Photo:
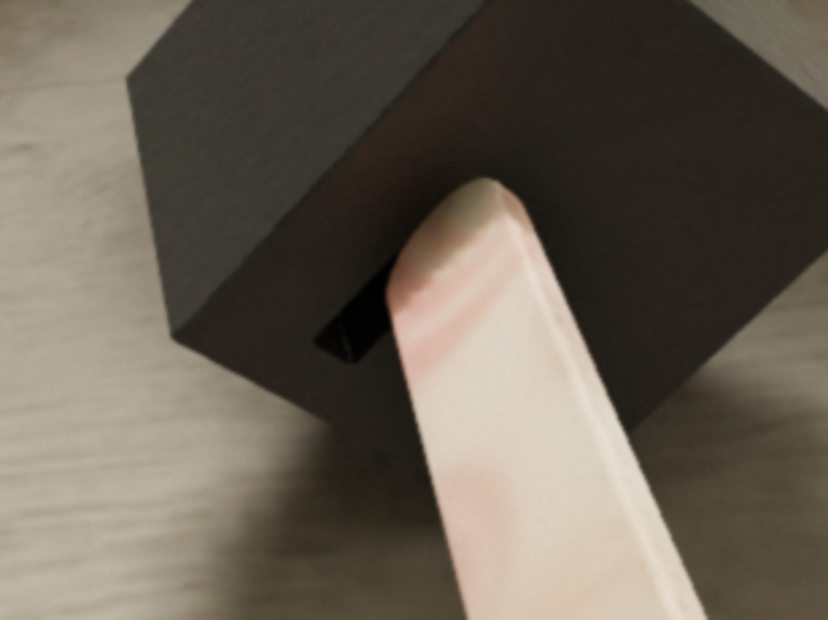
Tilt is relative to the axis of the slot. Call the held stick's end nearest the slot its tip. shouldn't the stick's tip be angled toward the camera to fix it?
yes
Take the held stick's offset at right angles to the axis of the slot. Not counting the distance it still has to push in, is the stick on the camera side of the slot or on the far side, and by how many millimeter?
On the camera side, 7.1 mm.
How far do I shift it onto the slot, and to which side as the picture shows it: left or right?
6.9 mm to the left
